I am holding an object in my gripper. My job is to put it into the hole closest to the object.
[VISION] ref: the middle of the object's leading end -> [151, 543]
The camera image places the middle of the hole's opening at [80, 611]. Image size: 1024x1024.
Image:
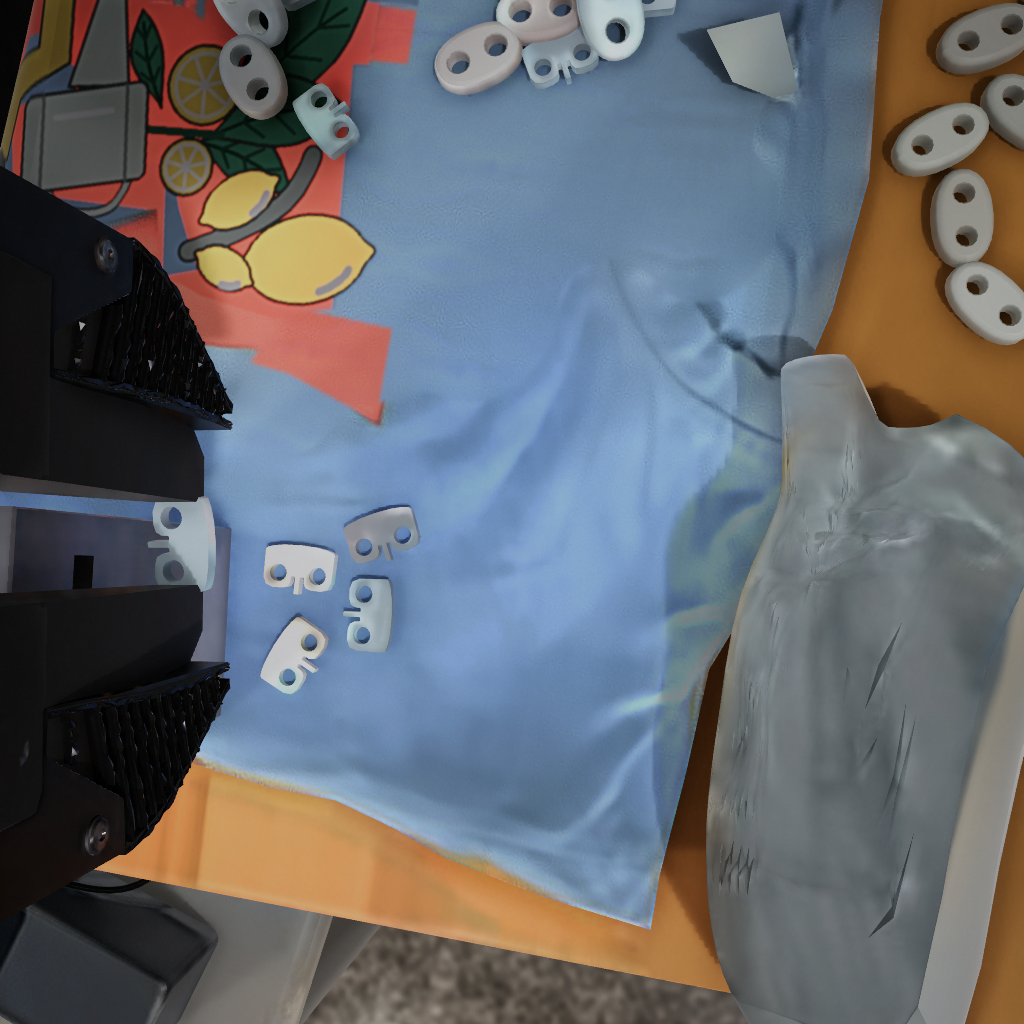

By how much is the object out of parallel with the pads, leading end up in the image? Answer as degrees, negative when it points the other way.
0

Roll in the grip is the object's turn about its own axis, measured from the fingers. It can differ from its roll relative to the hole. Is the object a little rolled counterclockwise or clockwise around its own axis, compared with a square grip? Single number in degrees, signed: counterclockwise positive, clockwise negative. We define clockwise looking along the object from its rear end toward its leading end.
7

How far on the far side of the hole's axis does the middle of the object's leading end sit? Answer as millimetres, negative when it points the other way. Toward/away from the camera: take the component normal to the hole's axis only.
3

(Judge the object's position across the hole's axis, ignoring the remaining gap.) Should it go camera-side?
Yes.

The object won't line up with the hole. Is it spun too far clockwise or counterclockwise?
It's spun 8° too far counterclockwise.

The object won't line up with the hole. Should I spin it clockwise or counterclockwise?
Spin it 8° clockwise.

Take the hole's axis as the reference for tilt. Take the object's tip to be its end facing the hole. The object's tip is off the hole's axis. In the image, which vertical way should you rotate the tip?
Up

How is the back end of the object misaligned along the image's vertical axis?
Tilted up
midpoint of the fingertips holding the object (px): [180, 543]
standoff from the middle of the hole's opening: 12 mm
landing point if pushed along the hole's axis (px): [94, 541]
